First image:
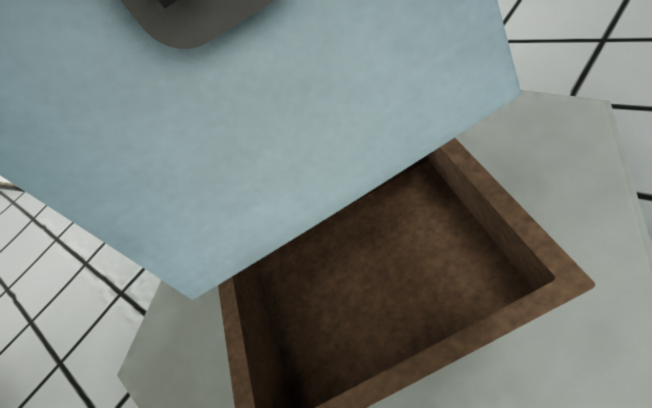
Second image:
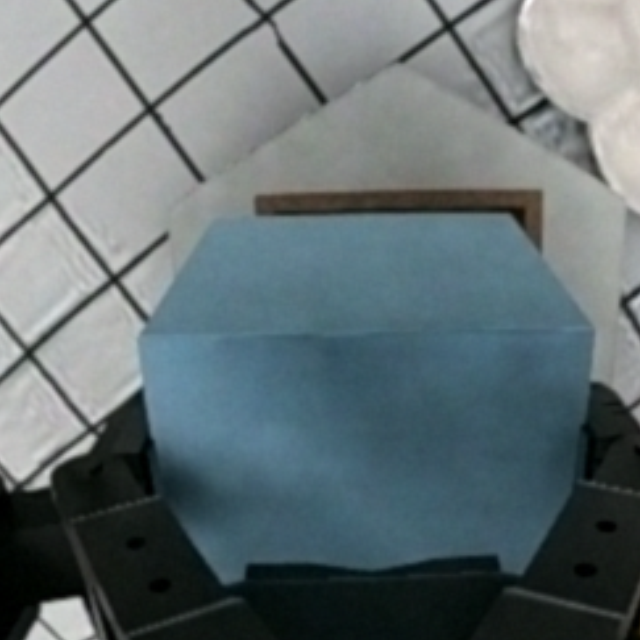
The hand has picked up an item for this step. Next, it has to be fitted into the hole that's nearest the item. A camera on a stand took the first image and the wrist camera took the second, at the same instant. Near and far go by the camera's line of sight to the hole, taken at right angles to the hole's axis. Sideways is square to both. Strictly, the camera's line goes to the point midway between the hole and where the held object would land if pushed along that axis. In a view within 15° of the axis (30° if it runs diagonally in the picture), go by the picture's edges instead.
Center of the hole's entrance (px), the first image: (349, 243)
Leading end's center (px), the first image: (303, 112)
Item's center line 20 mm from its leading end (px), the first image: (255, 45)
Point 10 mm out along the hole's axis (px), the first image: (335, 222)
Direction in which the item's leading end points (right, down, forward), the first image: [0.47, 0.57, 0.67]
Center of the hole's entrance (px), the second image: (401, 328)
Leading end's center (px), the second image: (364, 349)
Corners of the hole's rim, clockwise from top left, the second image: (271, 211), (526, 206), (517, 433), (286, 440)
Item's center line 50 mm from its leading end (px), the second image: (368, 456)
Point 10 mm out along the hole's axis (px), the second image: (403, 340)
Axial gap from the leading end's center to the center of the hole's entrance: 37 mm
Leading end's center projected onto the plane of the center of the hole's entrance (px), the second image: (363, 306)
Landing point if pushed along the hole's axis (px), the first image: (359, 206)
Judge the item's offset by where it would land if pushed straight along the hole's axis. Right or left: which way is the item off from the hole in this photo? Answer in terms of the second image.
It's off to the left.
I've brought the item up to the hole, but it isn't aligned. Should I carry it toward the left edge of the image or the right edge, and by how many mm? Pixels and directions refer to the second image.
The right edge, 11 mm
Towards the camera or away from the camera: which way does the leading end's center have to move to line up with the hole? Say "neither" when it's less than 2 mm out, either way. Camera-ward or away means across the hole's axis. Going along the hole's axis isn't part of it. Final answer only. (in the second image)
Away
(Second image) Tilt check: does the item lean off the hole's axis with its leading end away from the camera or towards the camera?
Towards
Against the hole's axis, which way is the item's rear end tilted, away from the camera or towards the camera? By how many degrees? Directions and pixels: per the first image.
Towards, 0.3°
